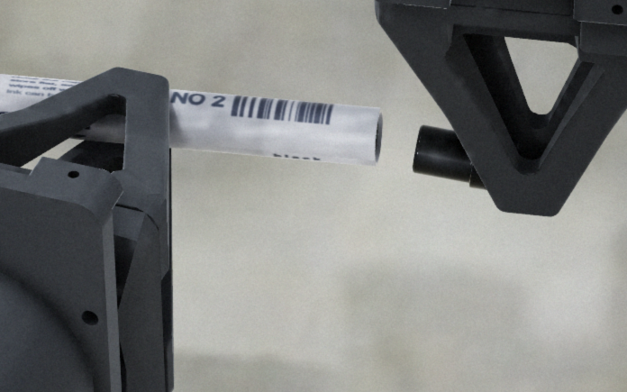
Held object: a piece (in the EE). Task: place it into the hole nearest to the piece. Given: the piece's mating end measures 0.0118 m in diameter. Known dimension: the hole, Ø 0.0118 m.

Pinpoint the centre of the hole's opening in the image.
(378,137)
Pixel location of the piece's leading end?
(416,148)
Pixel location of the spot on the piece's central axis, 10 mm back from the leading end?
(457,155)
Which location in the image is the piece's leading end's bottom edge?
(411,172)
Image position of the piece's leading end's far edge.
(417,148)
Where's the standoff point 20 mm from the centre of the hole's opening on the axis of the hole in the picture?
(462,144)
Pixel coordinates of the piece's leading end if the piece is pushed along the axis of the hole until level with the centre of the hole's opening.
(380,145)
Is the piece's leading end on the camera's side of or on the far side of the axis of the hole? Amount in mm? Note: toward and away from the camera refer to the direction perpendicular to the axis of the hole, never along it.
Far side, 4 mm
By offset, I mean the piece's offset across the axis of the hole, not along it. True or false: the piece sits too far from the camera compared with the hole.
True
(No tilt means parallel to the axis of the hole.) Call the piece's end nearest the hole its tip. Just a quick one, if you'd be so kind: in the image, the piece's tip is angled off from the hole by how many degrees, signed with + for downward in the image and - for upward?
-5.2°
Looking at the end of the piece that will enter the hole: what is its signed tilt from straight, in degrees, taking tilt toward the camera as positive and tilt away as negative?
4.1°
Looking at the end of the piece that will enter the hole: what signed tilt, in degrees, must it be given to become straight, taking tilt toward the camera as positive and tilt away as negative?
-4.1°
